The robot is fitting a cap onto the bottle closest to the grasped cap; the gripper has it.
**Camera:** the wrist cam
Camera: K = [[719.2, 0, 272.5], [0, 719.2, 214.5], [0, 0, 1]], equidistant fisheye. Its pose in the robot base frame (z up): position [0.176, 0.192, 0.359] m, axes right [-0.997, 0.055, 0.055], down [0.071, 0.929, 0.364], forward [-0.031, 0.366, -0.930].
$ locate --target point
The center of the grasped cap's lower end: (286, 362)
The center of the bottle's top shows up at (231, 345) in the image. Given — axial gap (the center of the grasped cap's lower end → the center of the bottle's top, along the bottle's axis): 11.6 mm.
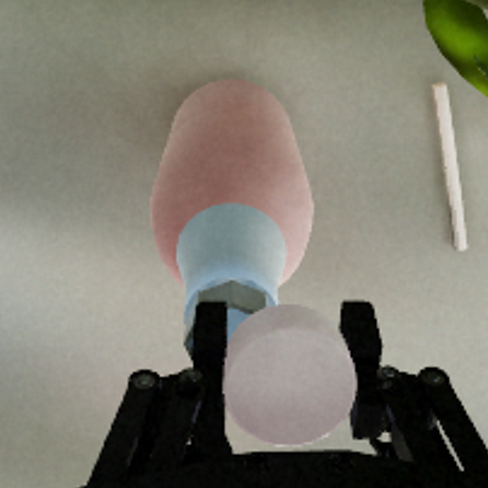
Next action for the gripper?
Swing the cap's rear end 11° away from the camera, pivoting on its leading end. Shift the cap 13.3 mm left and 1.2 mm away from the camera. Then push it straight on.
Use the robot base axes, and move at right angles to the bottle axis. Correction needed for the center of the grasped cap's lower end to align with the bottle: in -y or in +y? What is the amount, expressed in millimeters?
+y, 1.1 mm
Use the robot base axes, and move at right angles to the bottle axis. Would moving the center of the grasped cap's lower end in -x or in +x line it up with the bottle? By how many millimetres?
+x, 13.3 mm
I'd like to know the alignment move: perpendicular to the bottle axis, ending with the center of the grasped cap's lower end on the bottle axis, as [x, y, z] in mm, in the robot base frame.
[13.3, 1.1, 0.0]
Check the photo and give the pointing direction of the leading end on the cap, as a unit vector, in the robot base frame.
[0.00, 0.19, -0.98]
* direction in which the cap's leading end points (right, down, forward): [-0.04, -0.18, 0.98]
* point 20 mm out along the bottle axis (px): (232, 390)
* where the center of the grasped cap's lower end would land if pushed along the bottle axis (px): (283, 337)
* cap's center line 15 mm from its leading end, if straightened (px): (291, 398)
